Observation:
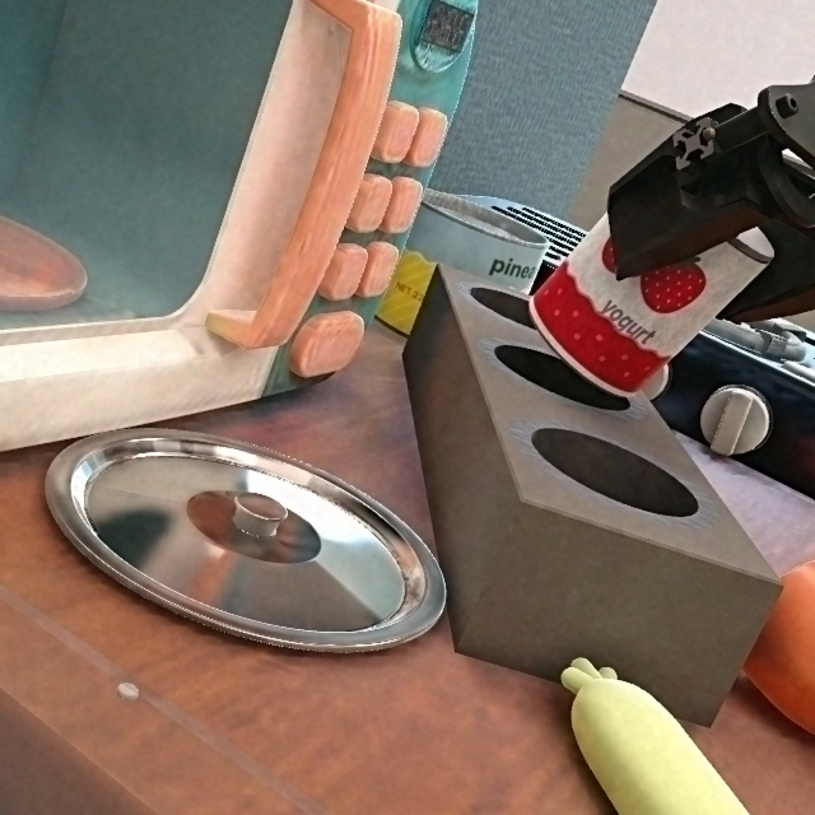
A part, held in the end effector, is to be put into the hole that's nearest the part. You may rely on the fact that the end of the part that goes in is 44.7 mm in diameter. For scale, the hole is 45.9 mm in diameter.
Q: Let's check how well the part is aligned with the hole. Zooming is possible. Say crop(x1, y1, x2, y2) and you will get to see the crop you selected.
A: crop(340, 130, 650, 440)
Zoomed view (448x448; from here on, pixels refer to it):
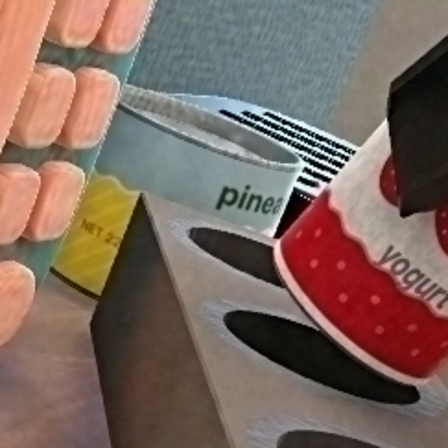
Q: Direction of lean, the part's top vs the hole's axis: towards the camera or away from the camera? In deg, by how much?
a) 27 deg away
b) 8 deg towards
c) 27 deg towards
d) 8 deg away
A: b
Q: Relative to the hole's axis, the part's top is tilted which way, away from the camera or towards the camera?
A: Towards
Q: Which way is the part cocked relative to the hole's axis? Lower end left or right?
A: Left
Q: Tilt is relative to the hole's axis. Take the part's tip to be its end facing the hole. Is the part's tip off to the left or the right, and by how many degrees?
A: The left, 19°
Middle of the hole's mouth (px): (321, 356)
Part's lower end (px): (349, 313)
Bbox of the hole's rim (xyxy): [223, 310, 420, 404]
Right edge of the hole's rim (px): (420, 397)
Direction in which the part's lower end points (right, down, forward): [-0.59, 0.67, 0.44]
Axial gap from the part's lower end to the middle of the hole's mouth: 0.0110 m
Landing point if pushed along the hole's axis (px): (330, 359)
